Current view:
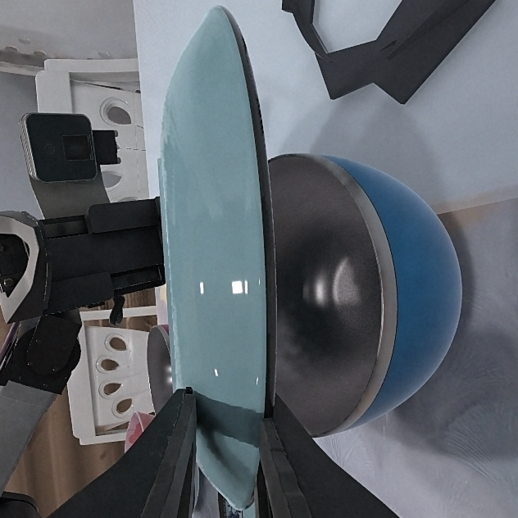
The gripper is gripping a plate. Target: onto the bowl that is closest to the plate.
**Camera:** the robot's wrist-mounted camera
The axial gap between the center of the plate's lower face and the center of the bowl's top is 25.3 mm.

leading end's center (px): (213, 277)
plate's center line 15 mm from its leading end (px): (179, 279)
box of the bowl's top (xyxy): [216, 153, 383, 439]
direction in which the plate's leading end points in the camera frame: [0.99, -0.07, 0.11]
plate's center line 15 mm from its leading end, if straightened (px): (181, 279)
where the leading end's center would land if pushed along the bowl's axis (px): (263, 274)

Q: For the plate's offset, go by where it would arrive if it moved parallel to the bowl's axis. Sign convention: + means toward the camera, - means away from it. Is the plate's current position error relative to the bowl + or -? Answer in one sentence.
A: The error is -.

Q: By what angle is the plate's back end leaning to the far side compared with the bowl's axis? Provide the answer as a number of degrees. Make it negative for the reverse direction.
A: 16

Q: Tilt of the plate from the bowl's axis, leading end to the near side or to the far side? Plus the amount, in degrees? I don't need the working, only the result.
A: 16 degrees to the near side

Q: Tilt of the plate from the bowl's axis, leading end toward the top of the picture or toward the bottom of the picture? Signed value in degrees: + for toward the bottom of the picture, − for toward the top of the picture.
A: 1
